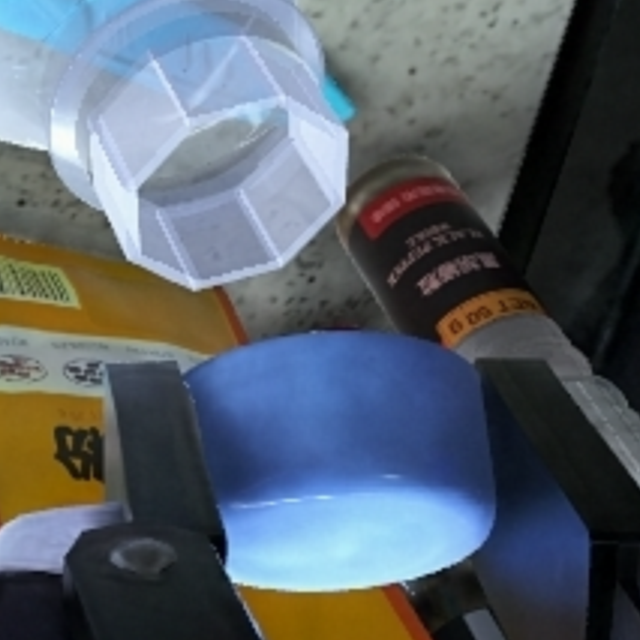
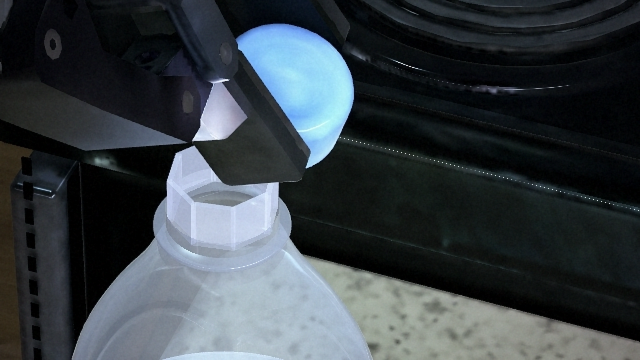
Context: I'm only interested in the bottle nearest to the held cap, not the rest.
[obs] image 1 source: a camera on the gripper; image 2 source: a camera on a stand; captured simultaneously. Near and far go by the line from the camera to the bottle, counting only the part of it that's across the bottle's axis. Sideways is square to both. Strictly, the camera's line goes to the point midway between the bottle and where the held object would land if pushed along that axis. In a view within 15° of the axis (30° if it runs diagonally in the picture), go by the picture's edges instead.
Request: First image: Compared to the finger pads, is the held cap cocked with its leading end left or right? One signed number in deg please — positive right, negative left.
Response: 0
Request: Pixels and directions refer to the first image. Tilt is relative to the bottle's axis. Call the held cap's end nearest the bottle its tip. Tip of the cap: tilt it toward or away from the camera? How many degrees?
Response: Away, 11°
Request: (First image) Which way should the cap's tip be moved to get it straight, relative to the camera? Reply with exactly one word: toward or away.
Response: away
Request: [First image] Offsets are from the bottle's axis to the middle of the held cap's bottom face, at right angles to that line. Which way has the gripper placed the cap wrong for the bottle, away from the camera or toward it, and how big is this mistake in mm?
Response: Away from the camera, 11.2 mm.
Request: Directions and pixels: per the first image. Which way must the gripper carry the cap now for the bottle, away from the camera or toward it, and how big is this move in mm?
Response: Toward the camera, 11.2 mm.
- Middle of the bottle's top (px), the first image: x=237, y=196
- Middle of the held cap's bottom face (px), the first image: x=319, y=399
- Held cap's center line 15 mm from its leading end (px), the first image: x=336, y=542
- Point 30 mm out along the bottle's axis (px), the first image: x=354, y=402
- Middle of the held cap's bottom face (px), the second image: x=273, y=112
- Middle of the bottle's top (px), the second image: x=223, y=173
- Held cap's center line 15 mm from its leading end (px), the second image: x=289, y=78
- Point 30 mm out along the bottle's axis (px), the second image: x=223, y=74
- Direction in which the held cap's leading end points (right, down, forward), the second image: [-0.26, 0.49, 0.83]
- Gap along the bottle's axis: 19.6 mm
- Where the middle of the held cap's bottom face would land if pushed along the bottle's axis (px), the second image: x=272, y=176
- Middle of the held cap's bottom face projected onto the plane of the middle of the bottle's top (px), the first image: x=248, y=270
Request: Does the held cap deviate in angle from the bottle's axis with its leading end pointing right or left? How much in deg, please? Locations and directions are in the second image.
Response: Left, 14°
